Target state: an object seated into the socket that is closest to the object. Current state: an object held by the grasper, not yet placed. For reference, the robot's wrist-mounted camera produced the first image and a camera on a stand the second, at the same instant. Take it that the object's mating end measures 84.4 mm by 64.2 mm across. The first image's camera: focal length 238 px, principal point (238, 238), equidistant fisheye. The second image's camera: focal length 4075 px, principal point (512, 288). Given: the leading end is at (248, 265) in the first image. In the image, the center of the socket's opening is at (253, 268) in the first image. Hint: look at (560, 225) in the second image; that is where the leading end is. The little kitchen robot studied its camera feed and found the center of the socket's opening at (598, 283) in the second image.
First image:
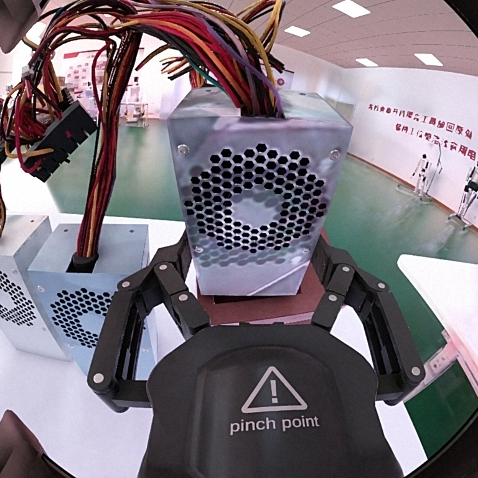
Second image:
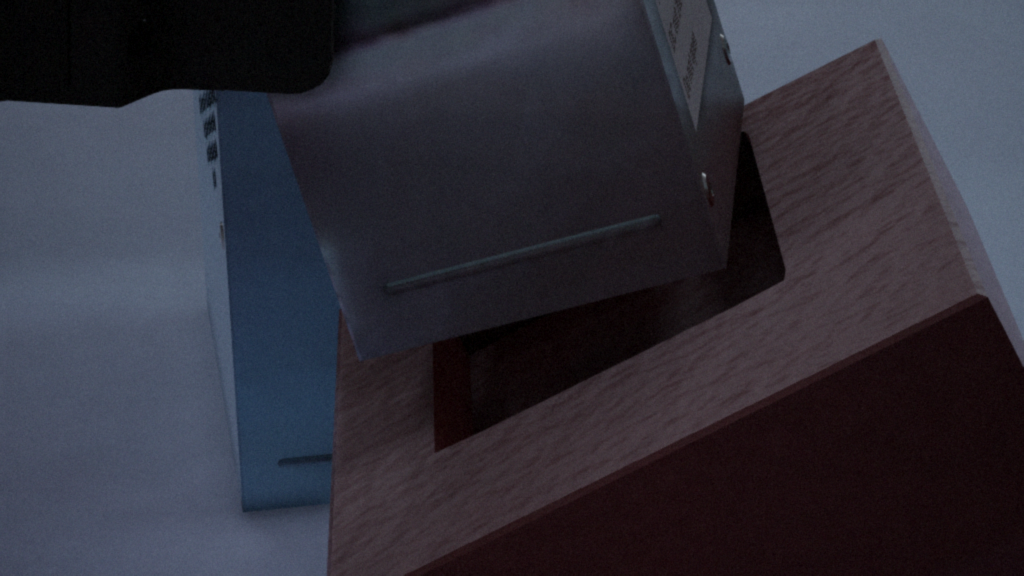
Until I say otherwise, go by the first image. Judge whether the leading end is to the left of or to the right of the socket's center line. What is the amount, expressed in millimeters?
6 mm left

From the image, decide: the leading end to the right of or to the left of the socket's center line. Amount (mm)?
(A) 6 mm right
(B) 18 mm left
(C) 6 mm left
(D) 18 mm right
C

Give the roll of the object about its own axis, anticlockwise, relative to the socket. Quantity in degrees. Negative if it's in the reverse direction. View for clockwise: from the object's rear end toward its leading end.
-7

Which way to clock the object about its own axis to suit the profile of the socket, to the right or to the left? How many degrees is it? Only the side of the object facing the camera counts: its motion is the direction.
7° right

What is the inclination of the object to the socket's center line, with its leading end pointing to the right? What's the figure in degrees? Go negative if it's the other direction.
2

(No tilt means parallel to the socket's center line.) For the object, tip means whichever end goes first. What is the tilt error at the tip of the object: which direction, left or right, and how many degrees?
Right, 2°

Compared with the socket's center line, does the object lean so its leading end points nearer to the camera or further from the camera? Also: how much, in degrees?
10° nearer

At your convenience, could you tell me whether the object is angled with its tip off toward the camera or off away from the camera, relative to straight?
Toward

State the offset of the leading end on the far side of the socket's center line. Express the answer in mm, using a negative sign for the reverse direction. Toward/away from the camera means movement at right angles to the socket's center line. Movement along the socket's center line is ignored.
-3

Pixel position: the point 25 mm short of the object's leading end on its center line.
(249, 249)

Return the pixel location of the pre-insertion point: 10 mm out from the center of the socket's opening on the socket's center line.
(254, 263)

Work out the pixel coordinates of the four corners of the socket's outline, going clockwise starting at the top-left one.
(208, 243), (288, 236), (302, 293), (213, 304)

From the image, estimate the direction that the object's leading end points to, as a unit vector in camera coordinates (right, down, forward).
[-0.01, 0.67, 0.75]

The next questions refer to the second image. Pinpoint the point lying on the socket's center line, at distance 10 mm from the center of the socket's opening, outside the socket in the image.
(572, 234)

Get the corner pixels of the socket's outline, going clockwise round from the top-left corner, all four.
(431, 286), (746, 128), (788, 279), (434, 454)

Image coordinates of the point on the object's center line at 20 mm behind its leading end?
(526, 121)

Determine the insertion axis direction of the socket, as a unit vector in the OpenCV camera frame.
[0.46, 0.84, 0.30]

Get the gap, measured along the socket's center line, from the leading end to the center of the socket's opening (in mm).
10

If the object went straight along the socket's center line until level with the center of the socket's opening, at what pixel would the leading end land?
(588, 275)

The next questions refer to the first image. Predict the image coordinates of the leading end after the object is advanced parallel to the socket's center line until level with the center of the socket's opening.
(247, 270)
